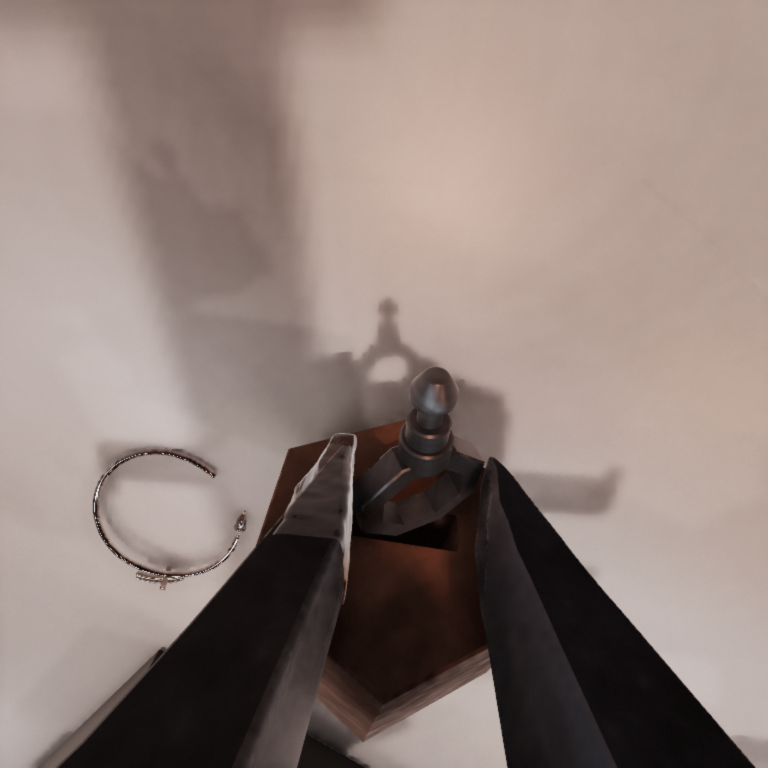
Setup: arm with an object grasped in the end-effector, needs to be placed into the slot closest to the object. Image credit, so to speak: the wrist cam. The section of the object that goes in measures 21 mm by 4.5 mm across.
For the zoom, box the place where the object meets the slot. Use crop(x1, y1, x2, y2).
crop(200, 290, 600, 690)
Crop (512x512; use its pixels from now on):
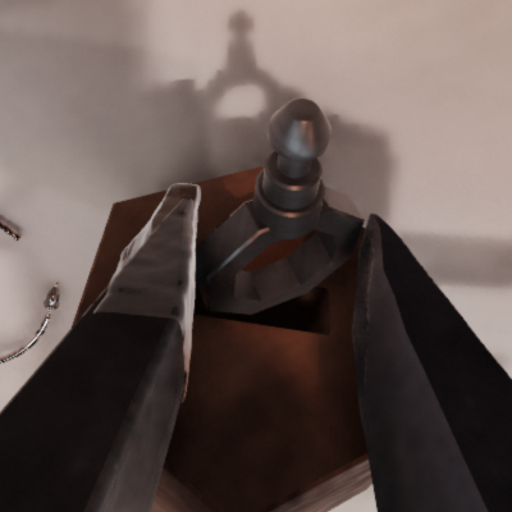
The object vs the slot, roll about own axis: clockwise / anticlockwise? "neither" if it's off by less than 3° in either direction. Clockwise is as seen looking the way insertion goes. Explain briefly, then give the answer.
Across its leading end, its midline runs from (234, 305) to (309, 276)
Matched to the slot, that would run from (231, 286) to (313, 294)
So it's rolled about 28° anticlockwise
=> anticlockwise
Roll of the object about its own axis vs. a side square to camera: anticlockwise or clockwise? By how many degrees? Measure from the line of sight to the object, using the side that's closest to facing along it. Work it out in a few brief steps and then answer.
Across its leading end, its midline runs from (234, 305) to (309, 276)
Square to the camera, that would run from (231, 282) to (313, 298)
So it's rolled about 34° anticlockwise
=> anticlockwise, 34°
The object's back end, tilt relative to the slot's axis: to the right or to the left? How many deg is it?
left, 4°
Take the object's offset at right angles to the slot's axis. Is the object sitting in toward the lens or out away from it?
in
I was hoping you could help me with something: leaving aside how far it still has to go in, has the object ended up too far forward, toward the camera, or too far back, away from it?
forward
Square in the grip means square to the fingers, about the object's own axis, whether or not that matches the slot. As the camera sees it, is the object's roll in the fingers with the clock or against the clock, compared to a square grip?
against the clock
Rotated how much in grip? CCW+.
+26°
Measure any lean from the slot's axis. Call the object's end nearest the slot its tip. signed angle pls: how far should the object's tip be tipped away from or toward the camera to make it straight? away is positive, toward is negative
-7°
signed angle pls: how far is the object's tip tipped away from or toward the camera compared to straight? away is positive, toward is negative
+7°
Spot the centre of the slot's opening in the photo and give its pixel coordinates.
(251, 299)
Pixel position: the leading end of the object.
(272, 290)
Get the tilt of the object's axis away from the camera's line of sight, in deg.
27°
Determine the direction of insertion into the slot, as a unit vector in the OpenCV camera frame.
[-0.13, 0.74, 0.66]
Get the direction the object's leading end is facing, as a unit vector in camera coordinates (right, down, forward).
[-0.03, 0.69, 0.72]
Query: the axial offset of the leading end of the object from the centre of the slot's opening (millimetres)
7.5 mm
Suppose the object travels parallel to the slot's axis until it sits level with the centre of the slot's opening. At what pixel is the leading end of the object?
(263, 317)
